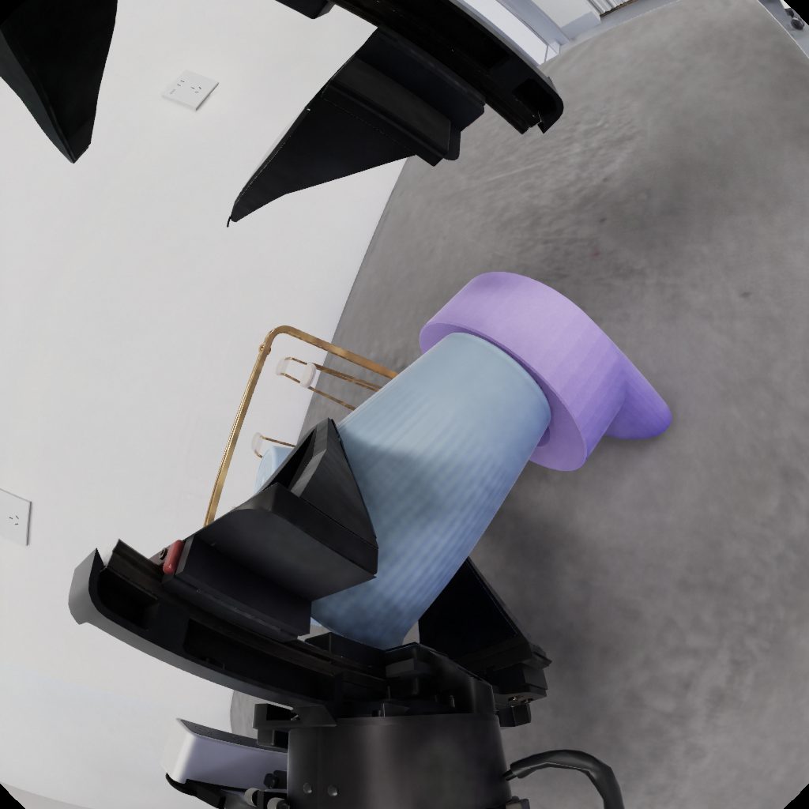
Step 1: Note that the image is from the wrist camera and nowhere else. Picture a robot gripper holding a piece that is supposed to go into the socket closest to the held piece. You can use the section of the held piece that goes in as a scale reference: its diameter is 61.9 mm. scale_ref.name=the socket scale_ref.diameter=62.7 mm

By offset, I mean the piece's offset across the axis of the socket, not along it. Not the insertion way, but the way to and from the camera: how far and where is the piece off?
23.4 mm too close to the camera
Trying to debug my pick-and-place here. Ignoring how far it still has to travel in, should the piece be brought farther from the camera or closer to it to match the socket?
Farther
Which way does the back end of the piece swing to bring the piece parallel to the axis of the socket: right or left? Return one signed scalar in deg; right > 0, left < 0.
-1
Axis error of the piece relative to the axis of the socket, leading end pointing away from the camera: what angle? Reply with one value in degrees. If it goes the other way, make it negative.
-1
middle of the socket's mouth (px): [496, 403]
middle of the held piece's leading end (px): [496, 381]
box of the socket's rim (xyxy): [447, 355, 550, 446]
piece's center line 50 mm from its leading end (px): [419, 470]
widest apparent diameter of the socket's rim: 129 px
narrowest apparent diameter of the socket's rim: 46 px
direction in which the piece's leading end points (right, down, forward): [0.67, -0.73, 0.17]
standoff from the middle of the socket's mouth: 1.3 mm
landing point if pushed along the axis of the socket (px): [498, 379]
